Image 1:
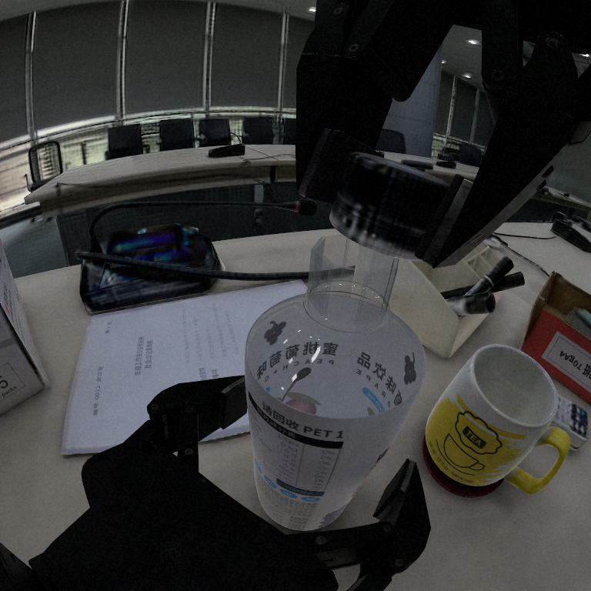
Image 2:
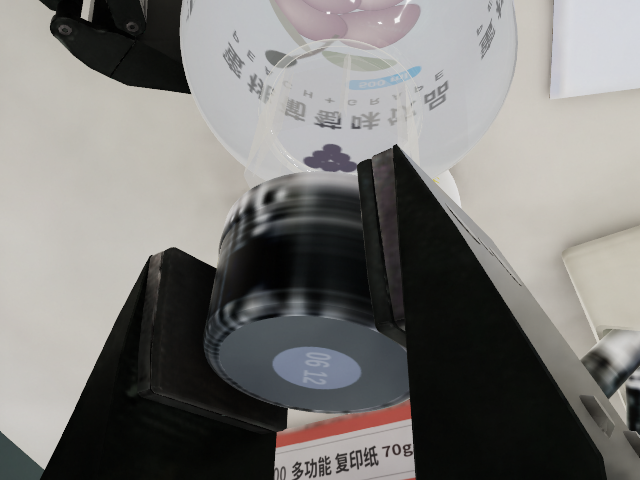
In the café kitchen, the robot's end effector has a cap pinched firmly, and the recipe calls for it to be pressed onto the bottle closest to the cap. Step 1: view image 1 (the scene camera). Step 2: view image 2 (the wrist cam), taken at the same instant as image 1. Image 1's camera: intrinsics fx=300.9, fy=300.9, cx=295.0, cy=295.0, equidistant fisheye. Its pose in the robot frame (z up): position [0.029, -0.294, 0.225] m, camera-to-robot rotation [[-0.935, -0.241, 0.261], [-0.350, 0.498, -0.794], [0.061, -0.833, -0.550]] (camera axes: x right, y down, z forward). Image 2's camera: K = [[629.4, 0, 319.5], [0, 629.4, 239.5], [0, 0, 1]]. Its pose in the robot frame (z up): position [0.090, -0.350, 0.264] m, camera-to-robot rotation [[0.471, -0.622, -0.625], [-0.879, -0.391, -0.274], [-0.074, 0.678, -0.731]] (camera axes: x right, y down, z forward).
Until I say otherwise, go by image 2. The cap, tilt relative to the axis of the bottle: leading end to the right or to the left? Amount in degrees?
Right, 1.1 degrees

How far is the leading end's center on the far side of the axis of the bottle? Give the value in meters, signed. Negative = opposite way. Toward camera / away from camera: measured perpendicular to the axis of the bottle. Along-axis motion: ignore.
0.0069

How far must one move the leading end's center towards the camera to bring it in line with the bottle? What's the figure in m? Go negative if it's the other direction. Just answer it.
0.0069

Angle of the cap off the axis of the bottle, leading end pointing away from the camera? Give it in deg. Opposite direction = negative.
-8.3

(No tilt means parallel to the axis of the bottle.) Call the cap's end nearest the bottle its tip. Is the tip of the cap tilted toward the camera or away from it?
toward
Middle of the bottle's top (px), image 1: (356, 251)
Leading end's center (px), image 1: (382, 234)
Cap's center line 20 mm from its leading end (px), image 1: (404, 168)
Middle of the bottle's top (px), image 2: (332, 185)
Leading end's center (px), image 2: (329, 246)
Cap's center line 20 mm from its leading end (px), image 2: (315, 367)
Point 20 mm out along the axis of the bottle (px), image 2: (323, 284)
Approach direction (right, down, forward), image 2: [0.07, -0.68, 0.73]
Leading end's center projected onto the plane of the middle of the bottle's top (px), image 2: (332, 221)
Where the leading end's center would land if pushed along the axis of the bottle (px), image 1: (378, 251)

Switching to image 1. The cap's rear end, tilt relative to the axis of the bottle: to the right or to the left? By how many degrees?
Right, 8.2 degrees
